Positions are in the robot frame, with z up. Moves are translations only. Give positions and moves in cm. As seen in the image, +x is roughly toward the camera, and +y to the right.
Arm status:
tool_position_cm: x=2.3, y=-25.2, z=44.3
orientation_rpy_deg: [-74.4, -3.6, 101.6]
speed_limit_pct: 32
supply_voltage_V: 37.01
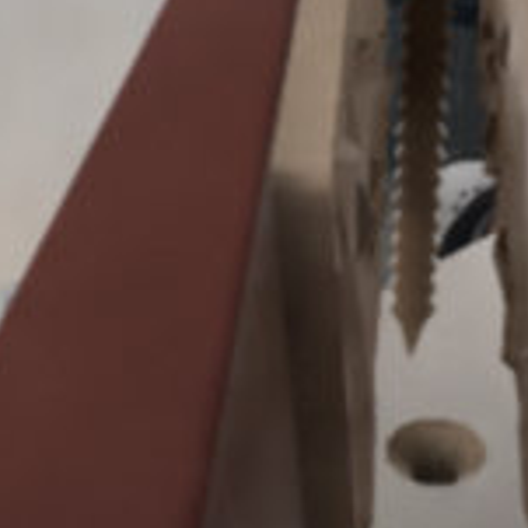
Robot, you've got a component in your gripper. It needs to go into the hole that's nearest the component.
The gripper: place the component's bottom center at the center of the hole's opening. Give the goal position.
x=2.4, y=-24.9, z=43.6
